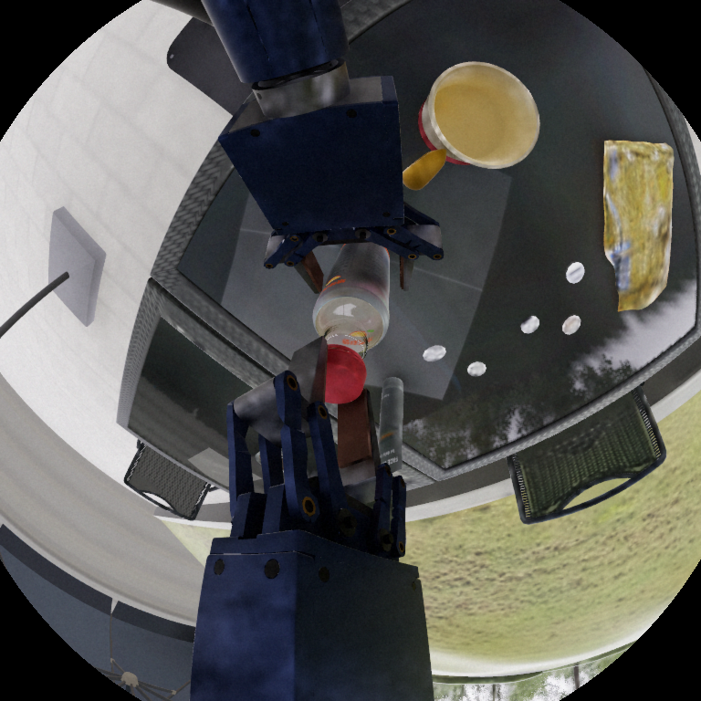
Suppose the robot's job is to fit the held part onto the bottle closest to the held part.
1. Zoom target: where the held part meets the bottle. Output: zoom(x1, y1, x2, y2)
zoom(280, 300, 380, 400)
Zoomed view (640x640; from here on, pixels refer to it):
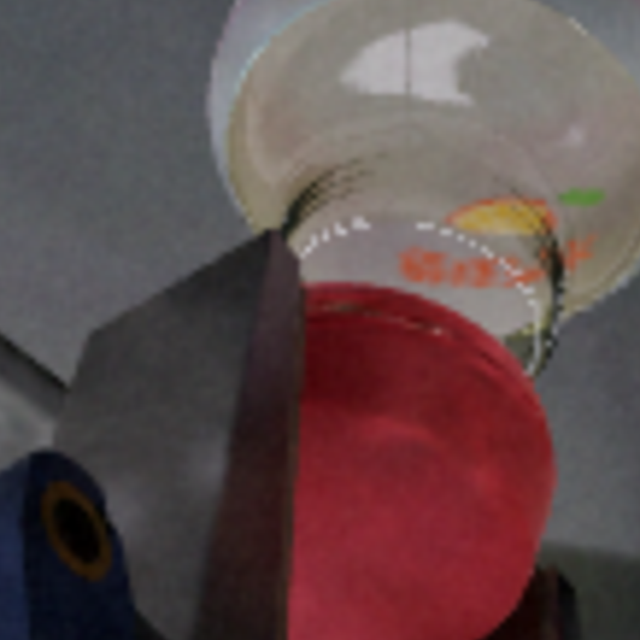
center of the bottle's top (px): (406,329)
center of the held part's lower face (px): (364,417)
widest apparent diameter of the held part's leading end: 371 px
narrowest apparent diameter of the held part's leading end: 263 px
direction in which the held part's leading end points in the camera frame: [0.12, -0.65, 0.75]
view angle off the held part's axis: 45.1 degrees
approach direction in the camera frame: [0.12, -0.64, 0.76]
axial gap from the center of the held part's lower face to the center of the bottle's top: 11.5 mm
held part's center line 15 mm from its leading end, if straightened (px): (339,525)
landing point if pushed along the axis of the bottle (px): (381,343)
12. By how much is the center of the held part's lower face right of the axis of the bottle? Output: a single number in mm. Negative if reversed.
-2.2
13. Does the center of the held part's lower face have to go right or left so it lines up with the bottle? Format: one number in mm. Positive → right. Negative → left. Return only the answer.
+2.2
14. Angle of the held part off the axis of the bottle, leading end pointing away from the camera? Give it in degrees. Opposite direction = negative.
-0.9
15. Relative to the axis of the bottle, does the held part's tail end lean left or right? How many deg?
right, 0.2 degrees
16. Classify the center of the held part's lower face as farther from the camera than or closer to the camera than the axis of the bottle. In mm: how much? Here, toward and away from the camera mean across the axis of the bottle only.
farther, 2.7 mm
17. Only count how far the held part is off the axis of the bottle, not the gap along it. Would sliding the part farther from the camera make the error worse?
Yes
